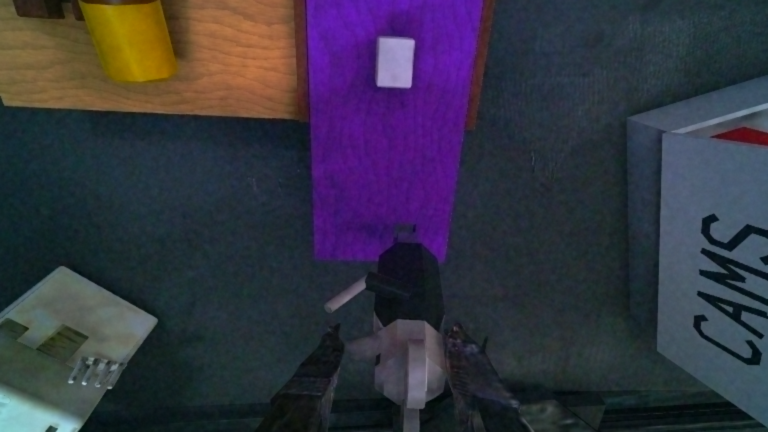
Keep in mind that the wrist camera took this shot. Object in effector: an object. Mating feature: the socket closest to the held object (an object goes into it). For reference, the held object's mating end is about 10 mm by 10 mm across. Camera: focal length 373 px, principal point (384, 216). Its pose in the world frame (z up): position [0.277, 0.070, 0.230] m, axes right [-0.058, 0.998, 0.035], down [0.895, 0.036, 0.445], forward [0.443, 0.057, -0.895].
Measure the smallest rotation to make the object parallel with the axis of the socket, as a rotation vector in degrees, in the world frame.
[-4, -3, 0]
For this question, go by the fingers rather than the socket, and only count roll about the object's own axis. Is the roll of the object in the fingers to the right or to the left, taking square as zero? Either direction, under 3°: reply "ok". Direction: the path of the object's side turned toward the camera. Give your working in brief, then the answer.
Across its leading end, its midline runs from (398, 237) to (414, 237)
Square in the fingers, that would run from (398, 237) to (414, 237)
So it's rolled about 0°
So: ok
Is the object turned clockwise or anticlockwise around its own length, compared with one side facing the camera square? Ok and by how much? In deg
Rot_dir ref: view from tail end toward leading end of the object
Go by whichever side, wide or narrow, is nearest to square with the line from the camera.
Clockwise, 4°
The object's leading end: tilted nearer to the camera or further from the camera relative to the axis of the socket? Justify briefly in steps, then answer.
Leading end at (406, 237)
50 mm back along its center line: (408, 306)
If it were straight, that would be at (418, 301)
The difference has a component of 3.8 px further from the camera
At about 2.02 px/mm, that's 3.8 / 2.02 = 1.9 mm
Its tail end leans asin(1.9 / 50) = 2° that way, so its leading end points nearer to the camera
So: Nearer
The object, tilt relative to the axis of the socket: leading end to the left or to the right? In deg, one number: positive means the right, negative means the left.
5
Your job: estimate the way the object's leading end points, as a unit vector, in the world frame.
[-0.06, 0.07, -1.00]
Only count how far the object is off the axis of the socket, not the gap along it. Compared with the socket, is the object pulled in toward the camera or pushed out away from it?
Pulled in
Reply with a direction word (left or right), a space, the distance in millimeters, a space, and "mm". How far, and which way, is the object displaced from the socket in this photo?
right 1.2 mm
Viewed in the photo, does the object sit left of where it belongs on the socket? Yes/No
No
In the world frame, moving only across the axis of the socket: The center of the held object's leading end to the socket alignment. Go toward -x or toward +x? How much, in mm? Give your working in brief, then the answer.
Move to the right ≈ -1.2 mm, along [-0.23, 0.97, 0.00]
Move further from the camera ≈ 4.5 mm, along [0.97, 0.23, 0.00]
x: -1.2 × -0.23 + 4.5 × 0.97 = 4.6 mm
So: +x, 4.6 mm
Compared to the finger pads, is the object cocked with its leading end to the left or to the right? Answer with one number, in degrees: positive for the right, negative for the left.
1
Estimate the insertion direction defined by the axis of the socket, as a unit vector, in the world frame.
[0.00, 0.00, -1.00]
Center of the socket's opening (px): (403, 233)
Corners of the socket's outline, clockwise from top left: (393, 223), (415, 224), (413, 243), (392, 242)
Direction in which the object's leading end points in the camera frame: [0.04, -0.49, 0.87]
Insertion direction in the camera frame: [-0.04, -0.44, 0.89]
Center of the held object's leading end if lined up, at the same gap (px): (405, 245)
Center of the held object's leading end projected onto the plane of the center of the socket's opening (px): (404, 226)
